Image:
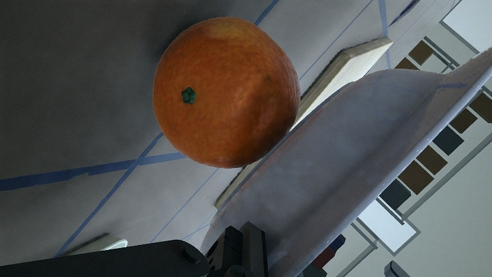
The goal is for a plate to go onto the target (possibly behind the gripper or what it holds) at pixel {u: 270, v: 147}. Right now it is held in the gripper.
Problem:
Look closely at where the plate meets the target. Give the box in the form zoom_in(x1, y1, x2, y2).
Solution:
zoom_in(210, 20, 430, 240)
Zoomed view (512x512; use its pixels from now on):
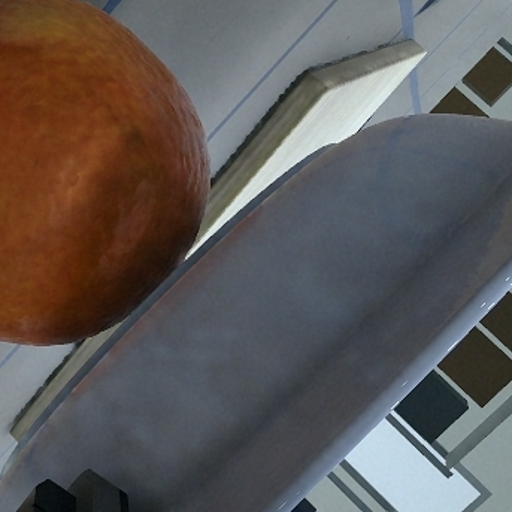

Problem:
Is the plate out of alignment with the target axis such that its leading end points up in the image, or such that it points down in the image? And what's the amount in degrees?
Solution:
0°

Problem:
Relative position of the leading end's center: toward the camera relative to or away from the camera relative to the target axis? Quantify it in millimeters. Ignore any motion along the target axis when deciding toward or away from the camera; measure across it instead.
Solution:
Unclear from this view: somewhere between 4.0 mm toward and 7.0 mm away. A closer look or another angle would help.

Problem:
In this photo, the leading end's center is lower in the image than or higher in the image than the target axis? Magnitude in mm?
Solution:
1.8 mm higher

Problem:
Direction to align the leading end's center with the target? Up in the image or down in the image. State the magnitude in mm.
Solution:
1.8 mm down

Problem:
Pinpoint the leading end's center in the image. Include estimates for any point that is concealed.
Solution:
[170, 316]

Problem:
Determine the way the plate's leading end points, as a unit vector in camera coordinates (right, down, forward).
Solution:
[-0.69, -0.70, 0.18]

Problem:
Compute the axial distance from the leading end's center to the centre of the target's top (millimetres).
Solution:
8.1

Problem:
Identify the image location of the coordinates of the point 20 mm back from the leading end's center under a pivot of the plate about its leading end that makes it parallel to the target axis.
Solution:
[236, 381]

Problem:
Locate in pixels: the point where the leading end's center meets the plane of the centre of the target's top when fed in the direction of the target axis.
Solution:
[144, 290]

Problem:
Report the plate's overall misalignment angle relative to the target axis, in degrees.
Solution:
0
